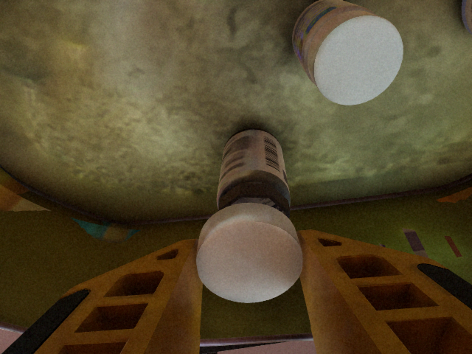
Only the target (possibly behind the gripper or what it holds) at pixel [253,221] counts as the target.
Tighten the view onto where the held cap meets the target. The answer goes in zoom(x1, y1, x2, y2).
zoom(160, 130, 320, 290)
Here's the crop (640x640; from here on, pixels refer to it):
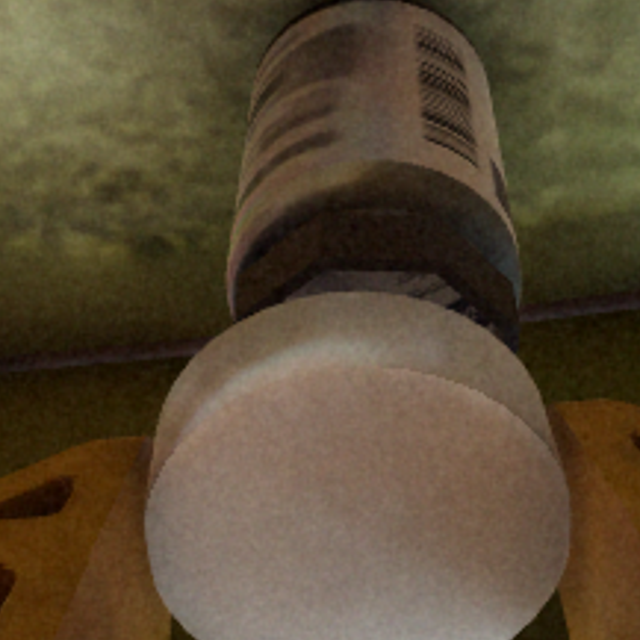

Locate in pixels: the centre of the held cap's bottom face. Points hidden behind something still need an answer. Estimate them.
[351, 455]

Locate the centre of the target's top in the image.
[373, 368]

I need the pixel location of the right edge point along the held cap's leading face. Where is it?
[548, 449]

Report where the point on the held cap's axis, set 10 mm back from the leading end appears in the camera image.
[358, 540]

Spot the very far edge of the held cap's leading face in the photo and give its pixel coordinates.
[354, 598]

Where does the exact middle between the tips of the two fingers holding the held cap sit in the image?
[353, 471]

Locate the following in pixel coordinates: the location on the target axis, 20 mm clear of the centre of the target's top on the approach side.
[376, 545]

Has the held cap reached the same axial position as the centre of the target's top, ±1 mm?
no

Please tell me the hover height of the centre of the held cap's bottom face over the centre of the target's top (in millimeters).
11.4 mm

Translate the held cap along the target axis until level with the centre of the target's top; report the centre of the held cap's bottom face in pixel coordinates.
[352, 361]

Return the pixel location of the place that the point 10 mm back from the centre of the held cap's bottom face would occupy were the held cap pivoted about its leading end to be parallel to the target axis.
[351, 552]

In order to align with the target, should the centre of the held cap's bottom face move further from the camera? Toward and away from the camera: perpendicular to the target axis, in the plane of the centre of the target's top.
yes

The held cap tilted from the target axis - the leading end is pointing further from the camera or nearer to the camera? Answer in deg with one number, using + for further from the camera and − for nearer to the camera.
8

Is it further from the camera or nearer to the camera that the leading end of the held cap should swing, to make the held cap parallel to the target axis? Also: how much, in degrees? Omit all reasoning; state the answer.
nearer, 8°

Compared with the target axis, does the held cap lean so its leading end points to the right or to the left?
left

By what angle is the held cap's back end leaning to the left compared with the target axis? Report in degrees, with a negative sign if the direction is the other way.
-3
